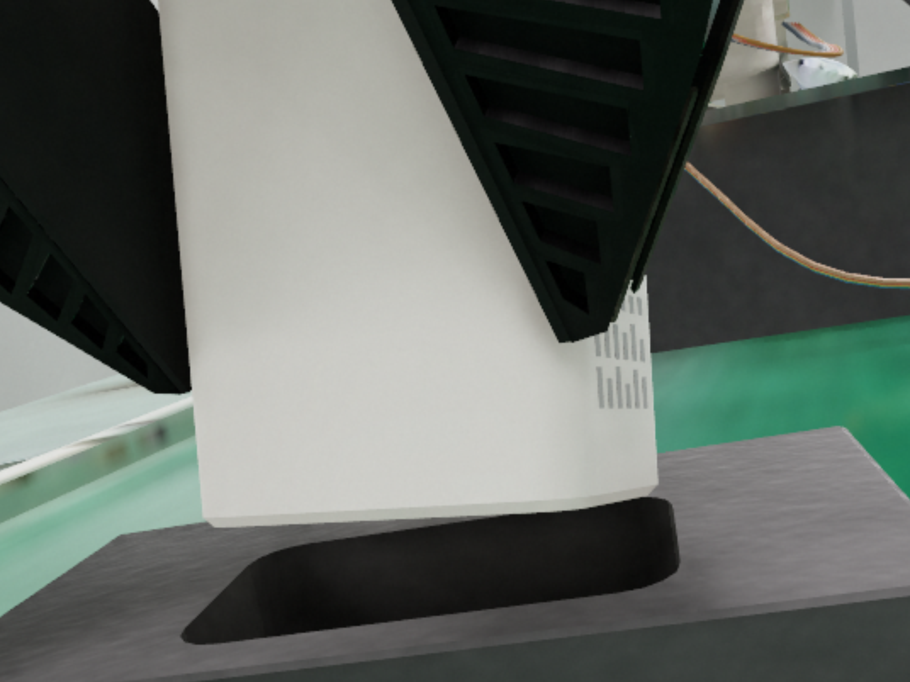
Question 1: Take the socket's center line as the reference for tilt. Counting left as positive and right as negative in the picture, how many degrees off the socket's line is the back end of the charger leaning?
-7°
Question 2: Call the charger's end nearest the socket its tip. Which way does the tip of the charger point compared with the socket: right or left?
Left
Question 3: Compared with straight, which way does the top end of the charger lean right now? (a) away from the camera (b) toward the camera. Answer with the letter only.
a
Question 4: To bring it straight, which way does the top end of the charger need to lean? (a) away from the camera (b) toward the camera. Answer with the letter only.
b
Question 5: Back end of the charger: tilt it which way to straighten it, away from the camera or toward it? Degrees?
Toward the camera, 11°
